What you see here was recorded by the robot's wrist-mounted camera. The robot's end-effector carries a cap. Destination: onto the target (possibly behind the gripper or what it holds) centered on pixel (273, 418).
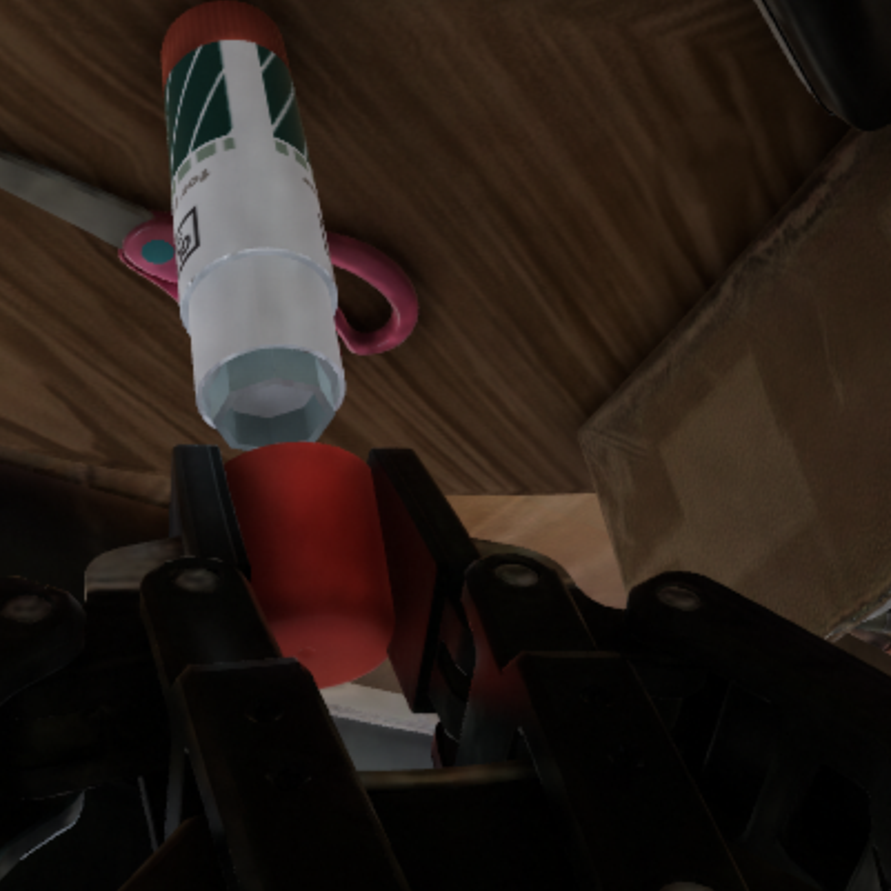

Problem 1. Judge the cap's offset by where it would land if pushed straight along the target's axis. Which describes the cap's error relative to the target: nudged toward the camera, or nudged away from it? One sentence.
It's nudged away from the camera.
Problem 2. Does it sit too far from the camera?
Yes.
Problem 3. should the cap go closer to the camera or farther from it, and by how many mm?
closer to the camera, 2.6 mm
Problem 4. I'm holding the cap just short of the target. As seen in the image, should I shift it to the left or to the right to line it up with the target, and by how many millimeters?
To the left, 0.6 mm
